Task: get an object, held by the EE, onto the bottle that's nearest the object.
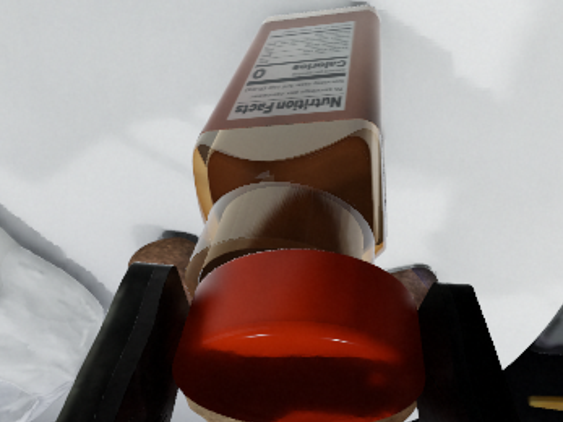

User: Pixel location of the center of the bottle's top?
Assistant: (280, 299)
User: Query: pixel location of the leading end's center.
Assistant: (306, 318)
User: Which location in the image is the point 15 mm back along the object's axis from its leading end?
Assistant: (301, 394)
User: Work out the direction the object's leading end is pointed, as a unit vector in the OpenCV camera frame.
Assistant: [0.01, -0.74, 0.67]
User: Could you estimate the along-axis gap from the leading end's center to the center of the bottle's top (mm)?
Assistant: 3 mm
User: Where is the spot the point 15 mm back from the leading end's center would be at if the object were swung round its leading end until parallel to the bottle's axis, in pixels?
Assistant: (297, 394)
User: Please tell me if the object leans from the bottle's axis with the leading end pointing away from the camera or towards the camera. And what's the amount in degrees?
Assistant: away, 1°
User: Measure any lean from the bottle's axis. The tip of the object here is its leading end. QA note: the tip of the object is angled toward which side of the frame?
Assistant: Left
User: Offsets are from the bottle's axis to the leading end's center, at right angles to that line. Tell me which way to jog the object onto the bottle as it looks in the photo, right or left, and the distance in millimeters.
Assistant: Left, 6 millimeters
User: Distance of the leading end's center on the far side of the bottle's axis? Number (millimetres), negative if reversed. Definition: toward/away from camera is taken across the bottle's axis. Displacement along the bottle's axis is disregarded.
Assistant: 1
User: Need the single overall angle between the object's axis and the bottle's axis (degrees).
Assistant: 3°
